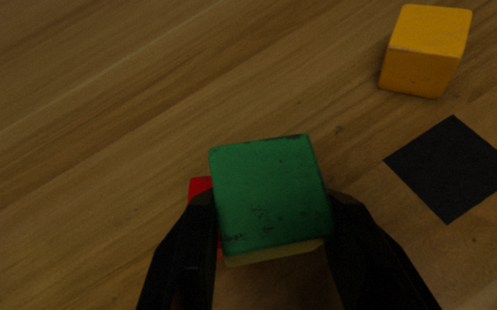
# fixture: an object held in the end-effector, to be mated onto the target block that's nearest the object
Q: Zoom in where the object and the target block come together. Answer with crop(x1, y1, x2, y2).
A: crop(140, 10, 440, 310)
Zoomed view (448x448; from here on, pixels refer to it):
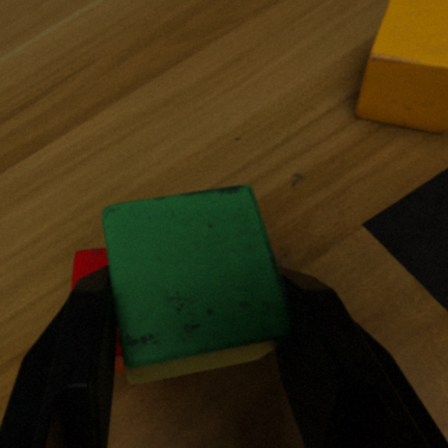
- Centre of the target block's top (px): [121, 296]
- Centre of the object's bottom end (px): [181, 307]
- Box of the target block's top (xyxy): [62, 239, 180, 358]
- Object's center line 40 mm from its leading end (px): [194, 265]
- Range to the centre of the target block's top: 15.9 cm
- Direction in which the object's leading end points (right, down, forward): [-0.04, 0.44, 0.90]
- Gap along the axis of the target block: 8 mm
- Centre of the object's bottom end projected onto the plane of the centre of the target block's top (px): [185, 314]
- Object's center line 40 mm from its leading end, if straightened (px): [152, 263]
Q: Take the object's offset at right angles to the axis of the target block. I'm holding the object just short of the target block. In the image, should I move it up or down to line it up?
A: up
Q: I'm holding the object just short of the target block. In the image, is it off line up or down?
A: down
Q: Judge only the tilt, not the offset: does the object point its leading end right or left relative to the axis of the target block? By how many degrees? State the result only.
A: Left, 15°
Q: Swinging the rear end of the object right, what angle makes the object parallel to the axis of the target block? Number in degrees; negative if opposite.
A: -15
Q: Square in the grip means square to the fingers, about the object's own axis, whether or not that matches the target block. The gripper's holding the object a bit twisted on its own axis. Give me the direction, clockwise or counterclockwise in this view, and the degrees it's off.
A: Counterclockwise, 10°
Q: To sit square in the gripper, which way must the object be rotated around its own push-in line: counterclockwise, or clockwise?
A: It must be rotated clockwise, by 10 degrees.
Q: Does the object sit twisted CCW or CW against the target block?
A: It sits twisted 10° CCW.
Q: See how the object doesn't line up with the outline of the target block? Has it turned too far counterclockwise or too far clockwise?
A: counterclockwise
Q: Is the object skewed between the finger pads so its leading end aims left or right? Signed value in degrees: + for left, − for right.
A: 1
